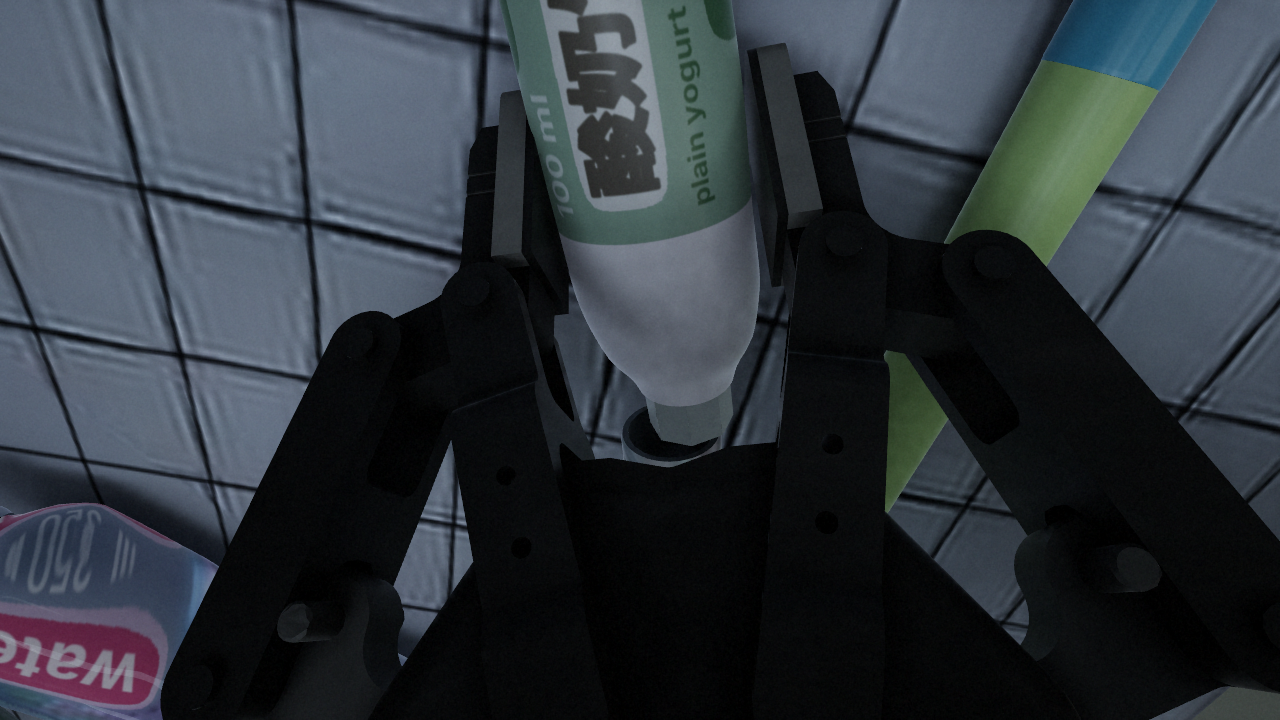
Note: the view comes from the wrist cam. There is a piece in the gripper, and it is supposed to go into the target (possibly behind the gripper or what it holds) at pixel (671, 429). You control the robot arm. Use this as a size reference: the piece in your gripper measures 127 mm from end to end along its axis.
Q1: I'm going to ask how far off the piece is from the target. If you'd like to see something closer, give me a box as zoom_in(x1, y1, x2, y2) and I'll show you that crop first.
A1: zoom_in(520, 130, 960, 570)
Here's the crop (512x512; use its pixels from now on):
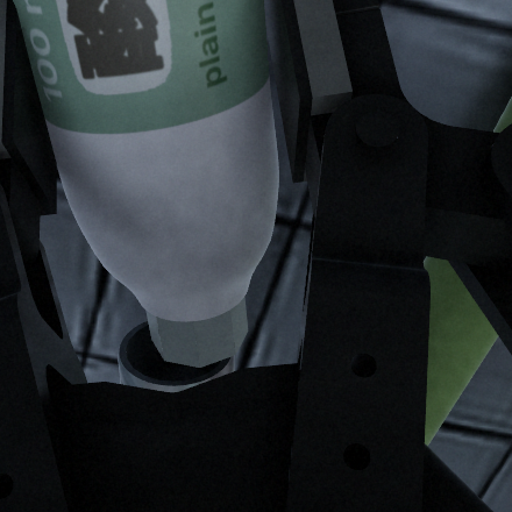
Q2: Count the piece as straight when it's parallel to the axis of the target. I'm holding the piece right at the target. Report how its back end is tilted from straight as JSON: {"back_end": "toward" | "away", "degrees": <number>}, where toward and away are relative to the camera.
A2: {"back_end": "toward", "degrees": 2}
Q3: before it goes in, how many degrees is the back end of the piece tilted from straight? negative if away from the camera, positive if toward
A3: +2°
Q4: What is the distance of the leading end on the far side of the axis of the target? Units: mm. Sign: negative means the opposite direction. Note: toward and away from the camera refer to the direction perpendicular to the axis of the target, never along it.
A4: -2.6
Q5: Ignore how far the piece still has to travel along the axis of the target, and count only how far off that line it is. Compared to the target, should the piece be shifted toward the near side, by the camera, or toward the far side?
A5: Toward the far side, 2.6 mm.
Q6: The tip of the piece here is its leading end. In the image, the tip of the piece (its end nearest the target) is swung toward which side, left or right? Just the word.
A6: right
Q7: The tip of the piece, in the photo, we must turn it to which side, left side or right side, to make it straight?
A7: left
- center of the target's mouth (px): (175, 348)
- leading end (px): (199, 335)
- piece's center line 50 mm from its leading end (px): (161, 107)
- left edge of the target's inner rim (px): (125, 351)
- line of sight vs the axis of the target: 52 degrees
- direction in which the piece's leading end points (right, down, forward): [0.18, 0.83, 0.54]
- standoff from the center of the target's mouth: 5.1 mm
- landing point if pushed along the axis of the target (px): (200, 354)
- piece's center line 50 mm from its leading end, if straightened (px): (187, 101)
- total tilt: 6 degrees
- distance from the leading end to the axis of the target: 5.8 mm
